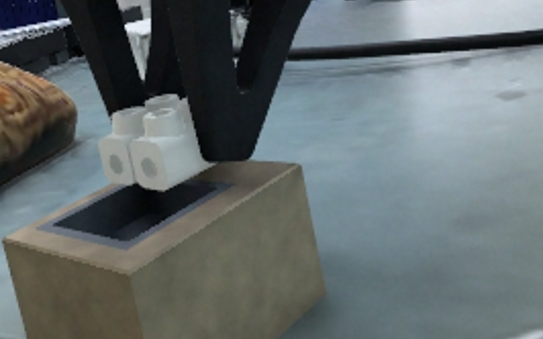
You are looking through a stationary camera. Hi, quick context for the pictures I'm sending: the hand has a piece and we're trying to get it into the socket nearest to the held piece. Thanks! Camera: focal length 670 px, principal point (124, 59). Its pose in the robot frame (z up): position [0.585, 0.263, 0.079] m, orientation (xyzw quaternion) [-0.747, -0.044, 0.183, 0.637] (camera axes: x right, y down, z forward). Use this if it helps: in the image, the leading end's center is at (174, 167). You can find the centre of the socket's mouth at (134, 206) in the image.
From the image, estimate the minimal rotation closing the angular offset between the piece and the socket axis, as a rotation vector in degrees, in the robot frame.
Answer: [0, 0, 0]
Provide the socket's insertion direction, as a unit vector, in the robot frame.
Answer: [0.00, 0.00, -1.00]
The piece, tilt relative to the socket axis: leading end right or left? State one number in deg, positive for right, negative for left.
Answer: 0
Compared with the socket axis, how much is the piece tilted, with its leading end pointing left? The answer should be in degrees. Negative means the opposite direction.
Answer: 0
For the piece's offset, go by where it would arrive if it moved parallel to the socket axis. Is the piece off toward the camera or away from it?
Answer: away
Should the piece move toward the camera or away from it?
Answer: toward
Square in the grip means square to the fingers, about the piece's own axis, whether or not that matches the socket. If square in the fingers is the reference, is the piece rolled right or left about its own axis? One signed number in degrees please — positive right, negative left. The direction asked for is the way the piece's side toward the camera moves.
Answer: -5
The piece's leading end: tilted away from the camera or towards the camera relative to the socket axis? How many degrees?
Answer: 0°
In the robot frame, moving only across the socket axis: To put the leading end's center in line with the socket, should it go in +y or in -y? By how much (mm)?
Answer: -y, 12 mm
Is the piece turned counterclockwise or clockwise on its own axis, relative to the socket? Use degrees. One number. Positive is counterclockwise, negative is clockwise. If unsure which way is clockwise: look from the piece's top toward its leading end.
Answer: -2
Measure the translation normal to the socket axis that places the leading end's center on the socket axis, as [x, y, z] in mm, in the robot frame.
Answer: [-6.7, -12.1, 0.0]
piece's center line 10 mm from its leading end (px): (165, 125)
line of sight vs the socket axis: 71°
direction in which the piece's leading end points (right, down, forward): [0.21, 0.97, 0.13]
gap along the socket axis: 4 mm
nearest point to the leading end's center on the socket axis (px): (131, 190)
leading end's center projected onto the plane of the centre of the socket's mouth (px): (177, 182)
